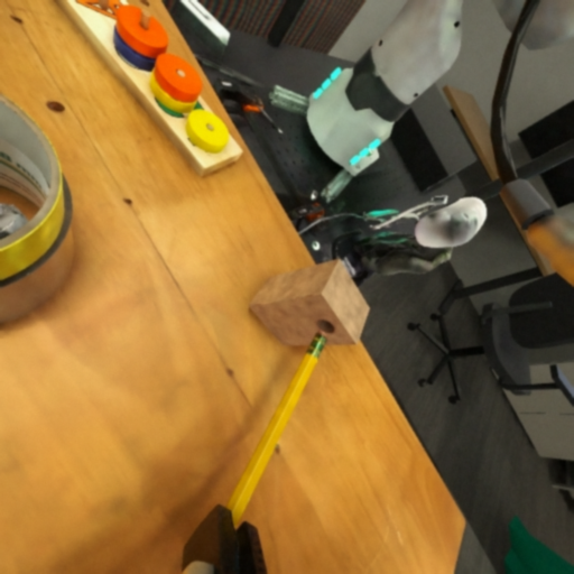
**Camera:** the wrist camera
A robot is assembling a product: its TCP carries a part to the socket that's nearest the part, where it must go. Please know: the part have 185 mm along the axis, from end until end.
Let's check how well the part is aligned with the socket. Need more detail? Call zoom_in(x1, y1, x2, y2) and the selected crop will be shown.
zoom_in(270, 270, 390, 390)
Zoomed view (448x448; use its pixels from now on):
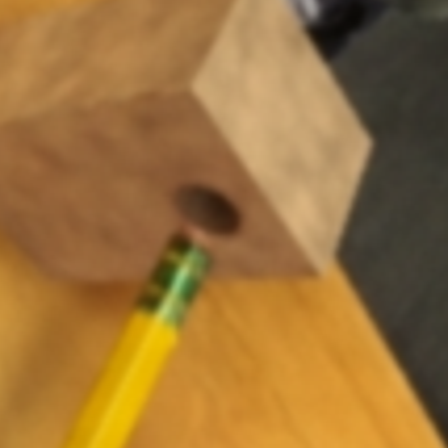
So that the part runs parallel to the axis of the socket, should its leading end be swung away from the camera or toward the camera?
Away
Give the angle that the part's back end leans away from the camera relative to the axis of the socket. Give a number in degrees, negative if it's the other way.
4
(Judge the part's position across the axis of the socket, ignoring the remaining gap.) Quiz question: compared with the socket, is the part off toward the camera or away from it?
Toward it
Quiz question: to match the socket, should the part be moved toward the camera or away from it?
Away from it
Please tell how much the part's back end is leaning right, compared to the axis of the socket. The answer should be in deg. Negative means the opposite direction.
-2
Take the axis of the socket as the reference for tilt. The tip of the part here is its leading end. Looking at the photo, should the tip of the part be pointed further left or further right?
It should be pointed further left.
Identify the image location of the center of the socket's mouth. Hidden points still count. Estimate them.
(206, 210)
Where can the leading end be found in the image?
(198, 232)
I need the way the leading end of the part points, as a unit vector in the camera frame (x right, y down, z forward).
[0.47, -0.70, 0.54]
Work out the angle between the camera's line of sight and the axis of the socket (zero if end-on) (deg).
56
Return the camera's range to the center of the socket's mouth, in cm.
19.4 cm
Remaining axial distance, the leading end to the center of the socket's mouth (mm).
10.9 mm
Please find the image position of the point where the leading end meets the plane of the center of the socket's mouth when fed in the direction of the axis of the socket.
(220, 185)
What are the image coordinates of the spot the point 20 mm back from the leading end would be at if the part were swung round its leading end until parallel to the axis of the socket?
(155, 329)
